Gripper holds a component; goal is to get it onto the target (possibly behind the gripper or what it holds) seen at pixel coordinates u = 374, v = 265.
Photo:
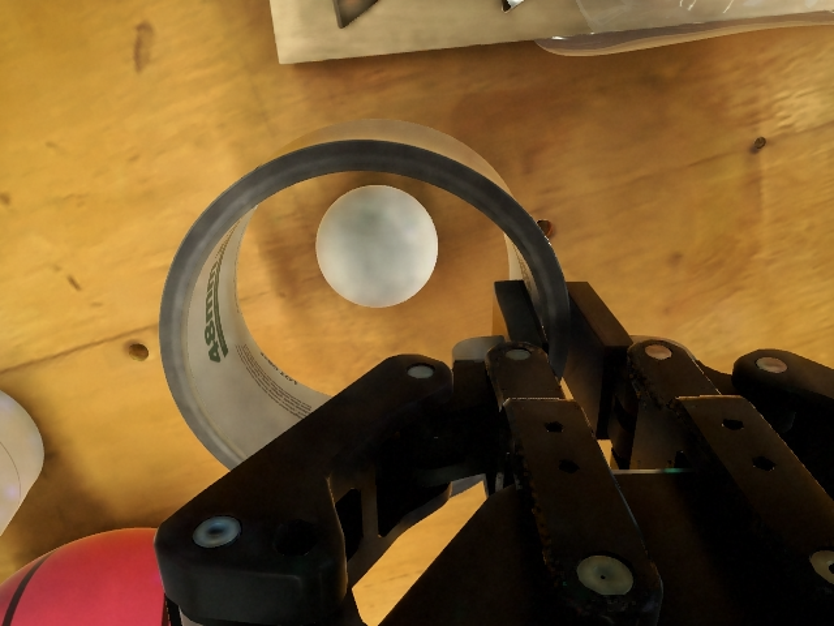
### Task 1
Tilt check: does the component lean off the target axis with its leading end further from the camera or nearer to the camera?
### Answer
further
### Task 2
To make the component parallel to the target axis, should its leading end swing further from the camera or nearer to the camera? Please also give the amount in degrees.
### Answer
2 deg nearer
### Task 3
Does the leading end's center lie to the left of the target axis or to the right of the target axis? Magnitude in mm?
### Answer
0.2 mm left
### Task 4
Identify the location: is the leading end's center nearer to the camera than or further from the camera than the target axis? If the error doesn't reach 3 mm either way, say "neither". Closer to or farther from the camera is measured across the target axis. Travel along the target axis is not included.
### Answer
neither
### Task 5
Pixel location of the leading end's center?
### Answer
(371, 278)
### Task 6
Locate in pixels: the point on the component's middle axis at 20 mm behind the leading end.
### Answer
(367, 301)
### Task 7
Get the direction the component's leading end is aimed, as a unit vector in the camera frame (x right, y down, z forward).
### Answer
[-0.01, -0.35, 0.94]
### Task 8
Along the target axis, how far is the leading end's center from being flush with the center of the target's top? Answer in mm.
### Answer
11.3 mm
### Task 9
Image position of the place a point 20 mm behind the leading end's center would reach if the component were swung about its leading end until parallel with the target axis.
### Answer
(367, 304)
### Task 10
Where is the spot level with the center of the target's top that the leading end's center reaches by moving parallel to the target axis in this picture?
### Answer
(373, 266)
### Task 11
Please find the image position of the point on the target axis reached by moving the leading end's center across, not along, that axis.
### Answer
(372, 277)
